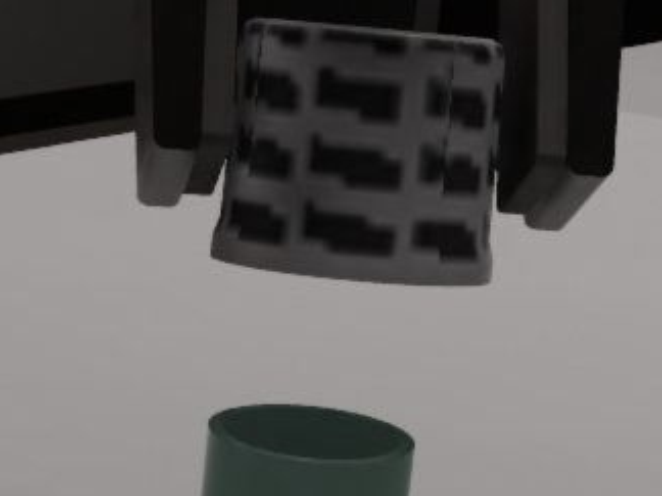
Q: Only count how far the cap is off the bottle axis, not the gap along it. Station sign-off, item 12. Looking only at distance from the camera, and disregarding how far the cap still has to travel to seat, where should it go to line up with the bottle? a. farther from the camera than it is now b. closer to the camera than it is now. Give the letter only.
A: b

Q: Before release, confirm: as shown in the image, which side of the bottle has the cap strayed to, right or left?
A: Right

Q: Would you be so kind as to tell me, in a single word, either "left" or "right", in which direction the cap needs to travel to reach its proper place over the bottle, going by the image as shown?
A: left

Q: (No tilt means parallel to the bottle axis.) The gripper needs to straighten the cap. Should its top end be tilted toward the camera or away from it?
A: toward

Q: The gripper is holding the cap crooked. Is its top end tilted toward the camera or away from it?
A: away

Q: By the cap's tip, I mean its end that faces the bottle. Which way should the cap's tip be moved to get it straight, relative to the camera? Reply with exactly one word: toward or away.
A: away
